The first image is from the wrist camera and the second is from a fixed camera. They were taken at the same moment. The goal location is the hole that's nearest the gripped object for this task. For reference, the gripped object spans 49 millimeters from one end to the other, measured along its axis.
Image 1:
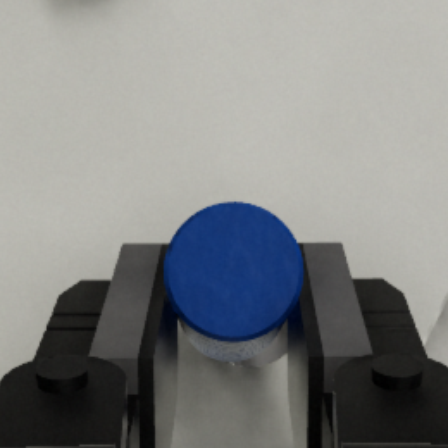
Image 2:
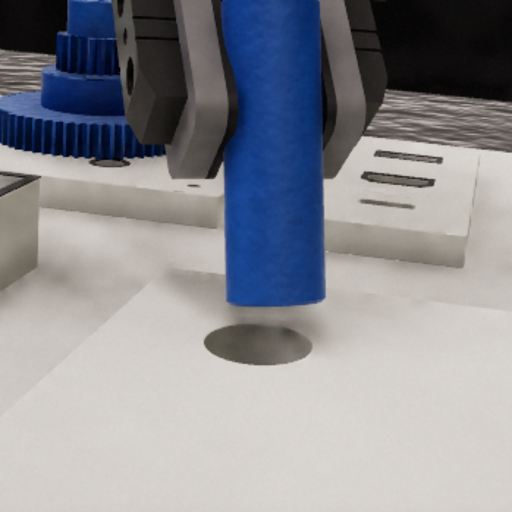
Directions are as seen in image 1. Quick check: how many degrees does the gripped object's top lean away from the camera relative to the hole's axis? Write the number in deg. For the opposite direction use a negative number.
-16

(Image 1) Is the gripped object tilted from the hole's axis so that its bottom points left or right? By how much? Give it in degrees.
left, 1 deg

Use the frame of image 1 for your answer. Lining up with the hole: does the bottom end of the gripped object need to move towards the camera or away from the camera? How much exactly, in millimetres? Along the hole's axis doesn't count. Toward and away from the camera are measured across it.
away, 1.5 mm

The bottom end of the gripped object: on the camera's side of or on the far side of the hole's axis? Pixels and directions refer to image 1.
camera's side

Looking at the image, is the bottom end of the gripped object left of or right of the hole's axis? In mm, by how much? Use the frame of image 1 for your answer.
left, 2.8 mm
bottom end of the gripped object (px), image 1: x=231, y=308
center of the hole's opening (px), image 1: x=249, y=313
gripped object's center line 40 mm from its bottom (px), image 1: x=233, y=278
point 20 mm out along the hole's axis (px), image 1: x=251, y=262
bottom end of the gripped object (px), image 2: x=276, y=302
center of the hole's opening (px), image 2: x=258, y=342
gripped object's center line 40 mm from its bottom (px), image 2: x=271, y=53
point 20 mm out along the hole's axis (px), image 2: x=267, y=220
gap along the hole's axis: 6.0 mm
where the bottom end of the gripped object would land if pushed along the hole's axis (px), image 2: x=273, y=337
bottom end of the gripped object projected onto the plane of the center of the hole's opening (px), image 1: x=231, y=322

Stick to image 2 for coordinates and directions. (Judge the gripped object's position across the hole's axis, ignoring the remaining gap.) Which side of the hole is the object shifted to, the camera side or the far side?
The far side, 2.3 mm.

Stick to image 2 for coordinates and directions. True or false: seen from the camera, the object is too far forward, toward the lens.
False
